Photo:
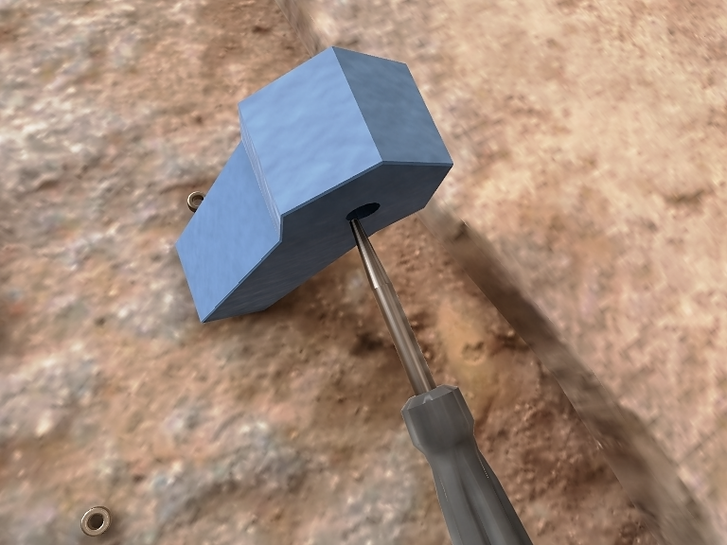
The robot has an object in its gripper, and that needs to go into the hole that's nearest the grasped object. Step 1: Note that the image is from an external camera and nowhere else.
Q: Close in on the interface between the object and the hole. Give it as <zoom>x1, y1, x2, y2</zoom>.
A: <zoom>280, 170, 430, 320</zoom>
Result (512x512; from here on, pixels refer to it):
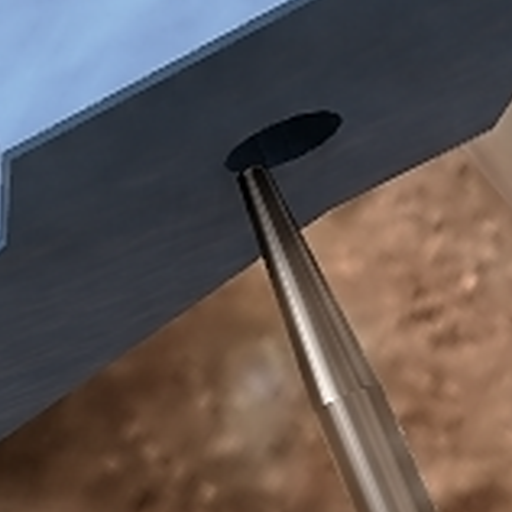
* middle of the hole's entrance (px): (283, 142)
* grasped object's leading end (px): (250, 170)
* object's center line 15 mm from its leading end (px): (320, 334)
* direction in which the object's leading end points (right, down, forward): [-0.38, -0.90, 0.20]
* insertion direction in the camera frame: [-0.37, -0.90, 0.21]
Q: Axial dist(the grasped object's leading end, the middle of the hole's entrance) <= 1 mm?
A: yes
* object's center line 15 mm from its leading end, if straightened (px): (318, 334)
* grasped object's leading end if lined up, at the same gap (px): (286, 149)
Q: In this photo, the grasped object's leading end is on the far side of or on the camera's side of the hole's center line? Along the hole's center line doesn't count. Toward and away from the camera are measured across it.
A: far side
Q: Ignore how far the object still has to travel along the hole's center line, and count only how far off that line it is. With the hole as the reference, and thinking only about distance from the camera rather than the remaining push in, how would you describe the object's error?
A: Further from the camera than the target
